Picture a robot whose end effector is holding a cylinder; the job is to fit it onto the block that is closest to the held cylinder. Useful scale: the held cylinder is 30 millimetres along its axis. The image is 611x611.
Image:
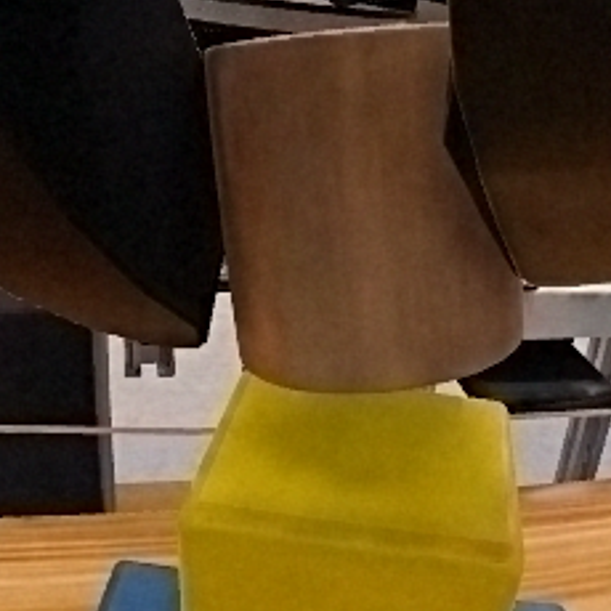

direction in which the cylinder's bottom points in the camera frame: [0.05, 0.93, 0.37]
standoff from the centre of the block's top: 8.1 mm
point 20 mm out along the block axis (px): (390, 251)
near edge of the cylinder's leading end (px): (370, 396)
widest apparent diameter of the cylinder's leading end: 285 px
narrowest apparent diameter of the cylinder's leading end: 93 px
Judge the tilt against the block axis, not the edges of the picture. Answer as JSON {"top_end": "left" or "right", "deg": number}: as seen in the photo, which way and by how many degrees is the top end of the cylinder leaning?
{"top_end": "left", "deg": 12}
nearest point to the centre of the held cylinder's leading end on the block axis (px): (374, 373)
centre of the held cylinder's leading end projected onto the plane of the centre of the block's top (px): (372, 410)
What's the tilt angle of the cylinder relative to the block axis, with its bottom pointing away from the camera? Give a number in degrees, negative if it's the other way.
-6
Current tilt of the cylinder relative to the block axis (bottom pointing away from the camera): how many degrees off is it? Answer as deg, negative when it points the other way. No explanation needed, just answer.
-6
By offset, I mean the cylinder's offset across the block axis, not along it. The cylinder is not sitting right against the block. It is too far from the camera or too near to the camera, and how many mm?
Too far from the camera, by 7.0 mm.
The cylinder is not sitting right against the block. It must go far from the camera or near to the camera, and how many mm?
Near to the camera, by 7.0 mm.
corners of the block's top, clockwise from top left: (243, 359), (510, 396), (529, 560), (173, 511)
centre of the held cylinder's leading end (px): (381, 340)
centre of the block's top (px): (365, 446)
